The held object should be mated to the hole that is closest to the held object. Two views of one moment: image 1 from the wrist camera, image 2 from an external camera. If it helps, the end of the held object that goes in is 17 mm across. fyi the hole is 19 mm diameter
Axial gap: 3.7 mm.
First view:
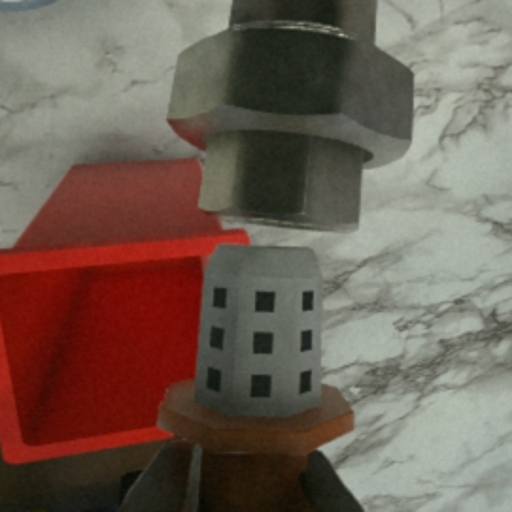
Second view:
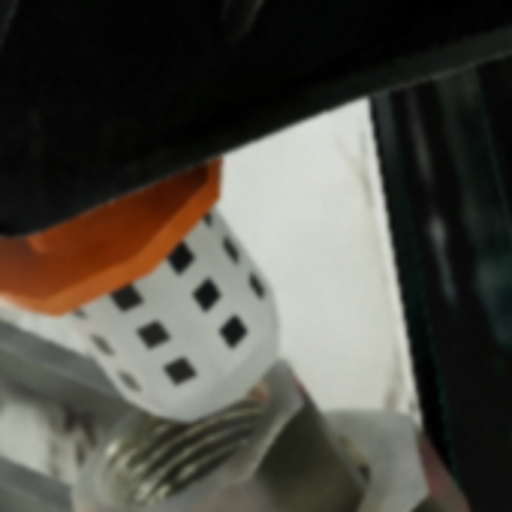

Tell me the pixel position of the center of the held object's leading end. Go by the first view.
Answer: [264, 245]

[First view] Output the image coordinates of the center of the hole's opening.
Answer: [280, 224]

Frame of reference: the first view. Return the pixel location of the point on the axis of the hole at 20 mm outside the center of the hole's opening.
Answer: [266, 355]

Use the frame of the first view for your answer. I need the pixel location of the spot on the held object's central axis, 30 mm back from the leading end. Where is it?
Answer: [252, 474]

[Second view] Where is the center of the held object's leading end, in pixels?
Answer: [219, 371]

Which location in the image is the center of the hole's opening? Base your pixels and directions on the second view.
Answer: [180, 439]

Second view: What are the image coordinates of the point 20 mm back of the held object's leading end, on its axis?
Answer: [114, 226]

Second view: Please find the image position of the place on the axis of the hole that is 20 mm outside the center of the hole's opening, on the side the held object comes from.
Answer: [77, 288]

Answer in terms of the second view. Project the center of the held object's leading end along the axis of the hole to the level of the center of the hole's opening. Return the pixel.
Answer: [238, 399]

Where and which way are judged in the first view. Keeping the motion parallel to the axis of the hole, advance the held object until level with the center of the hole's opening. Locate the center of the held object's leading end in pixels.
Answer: [267, 220]

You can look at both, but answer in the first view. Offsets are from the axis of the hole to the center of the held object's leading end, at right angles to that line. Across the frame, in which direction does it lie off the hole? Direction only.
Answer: left

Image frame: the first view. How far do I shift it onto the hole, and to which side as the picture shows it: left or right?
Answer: 2.1 mm to the right

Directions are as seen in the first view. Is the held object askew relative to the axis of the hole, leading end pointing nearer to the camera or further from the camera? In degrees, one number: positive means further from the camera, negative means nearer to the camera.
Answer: -1

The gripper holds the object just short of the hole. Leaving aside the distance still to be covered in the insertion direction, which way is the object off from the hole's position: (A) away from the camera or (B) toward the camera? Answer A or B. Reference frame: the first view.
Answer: B

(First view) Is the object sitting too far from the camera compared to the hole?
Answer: No

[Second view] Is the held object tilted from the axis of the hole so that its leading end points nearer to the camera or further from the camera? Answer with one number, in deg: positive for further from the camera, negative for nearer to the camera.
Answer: 3
